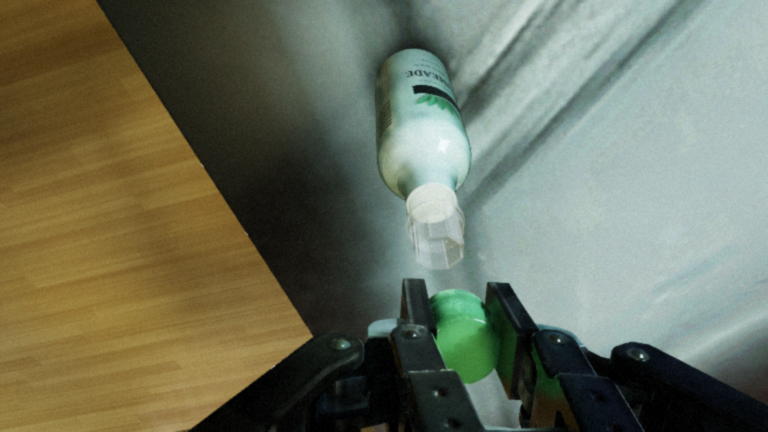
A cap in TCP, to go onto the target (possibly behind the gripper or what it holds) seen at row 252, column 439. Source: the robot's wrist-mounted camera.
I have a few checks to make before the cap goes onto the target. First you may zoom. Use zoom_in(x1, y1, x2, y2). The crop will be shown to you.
zoom_in(340, 150, 580, 390)
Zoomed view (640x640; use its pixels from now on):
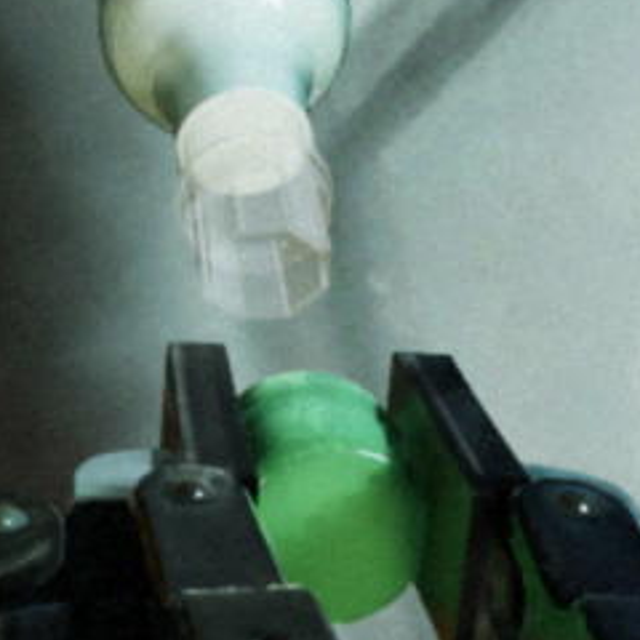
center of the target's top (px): (265, 273)
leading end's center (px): (300, 458)
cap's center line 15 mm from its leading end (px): (322, 518)
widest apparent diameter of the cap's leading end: 194 px
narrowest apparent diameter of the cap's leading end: 173 px
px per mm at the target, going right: 6.7
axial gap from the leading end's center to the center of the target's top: 34.3 mm
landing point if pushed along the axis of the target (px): (269, 274)
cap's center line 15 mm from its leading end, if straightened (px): (317, 558)
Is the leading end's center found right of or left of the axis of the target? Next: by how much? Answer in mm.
right, 0.5 mm
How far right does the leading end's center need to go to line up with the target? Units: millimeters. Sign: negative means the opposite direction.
-0.5
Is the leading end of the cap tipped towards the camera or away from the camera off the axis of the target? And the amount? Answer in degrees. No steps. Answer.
away, 24 deg
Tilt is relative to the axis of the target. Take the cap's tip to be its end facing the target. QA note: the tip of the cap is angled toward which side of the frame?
Left
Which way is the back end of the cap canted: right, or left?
It's canted right.
